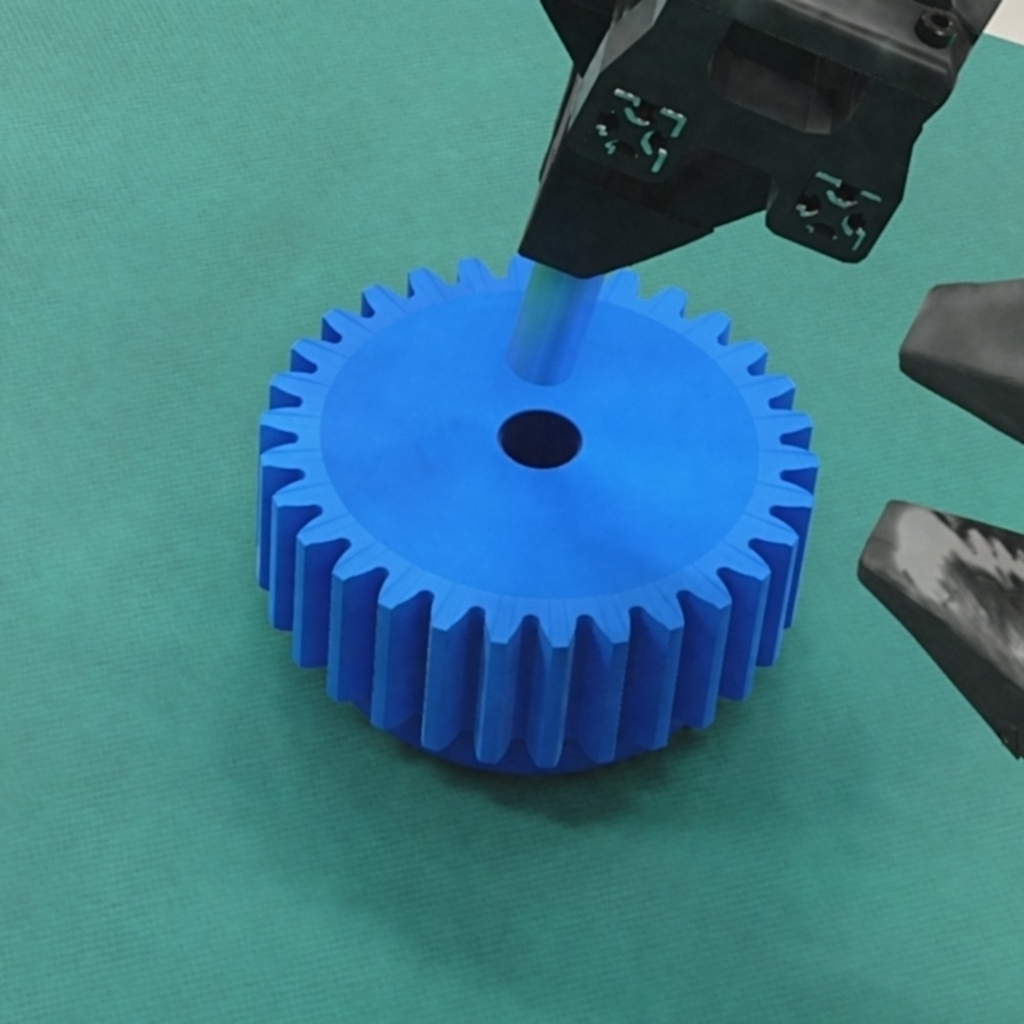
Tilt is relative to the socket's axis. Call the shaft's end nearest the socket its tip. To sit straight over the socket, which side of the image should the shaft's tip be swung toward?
Right
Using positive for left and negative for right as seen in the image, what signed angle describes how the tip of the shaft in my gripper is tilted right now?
9°
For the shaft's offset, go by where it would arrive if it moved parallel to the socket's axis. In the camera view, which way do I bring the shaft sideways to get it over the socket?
To the right
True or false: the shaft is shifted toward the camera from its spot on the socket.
False
